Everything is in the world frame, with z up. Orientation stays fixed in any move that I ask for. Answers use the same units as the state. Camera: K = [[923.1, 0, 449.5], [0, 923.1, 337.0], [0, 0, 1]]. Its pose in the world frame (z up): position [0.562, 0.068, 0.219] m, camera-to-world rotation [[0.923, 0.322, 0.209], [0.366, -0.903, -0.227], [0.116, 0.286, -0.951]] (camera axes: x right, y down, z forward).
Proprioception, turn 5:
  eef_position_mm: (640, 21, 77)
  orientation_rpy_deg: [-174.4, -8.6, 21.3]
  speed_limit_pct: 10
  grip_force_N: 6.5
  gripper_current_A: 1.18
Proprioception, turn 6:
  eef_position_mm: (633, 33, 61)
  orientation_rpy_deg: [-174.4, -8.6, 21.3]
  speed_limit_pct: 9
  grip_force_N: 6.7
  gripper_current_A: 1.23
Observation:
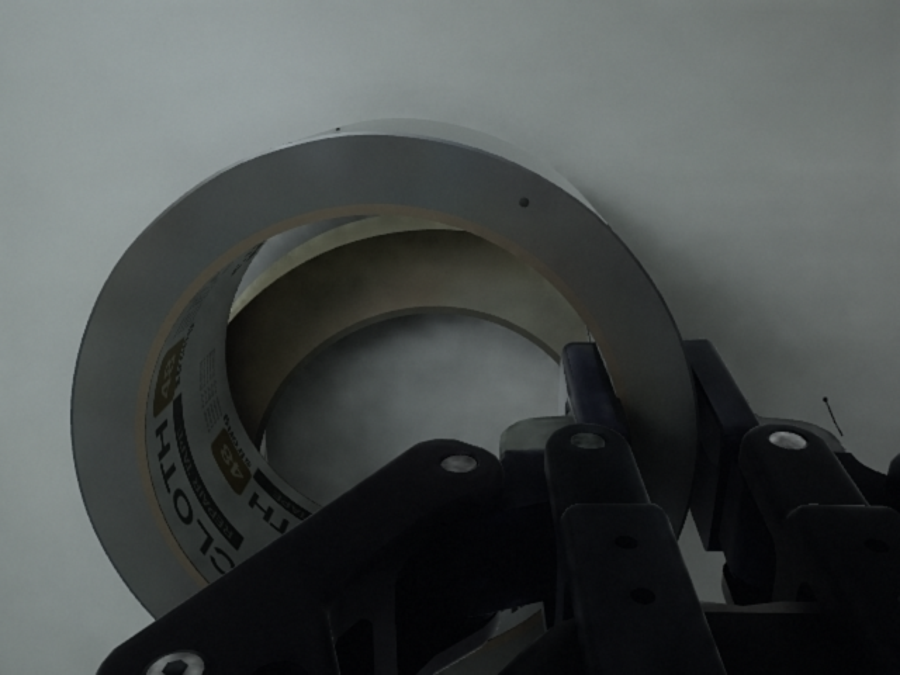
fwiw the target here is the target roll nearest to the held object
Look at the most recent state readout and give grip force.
6.7 N
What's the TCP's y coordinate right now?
33
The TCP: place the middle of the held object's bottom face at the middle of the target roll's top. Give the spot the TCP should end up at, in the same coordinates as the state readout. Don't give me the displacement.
(650, 7, 53)
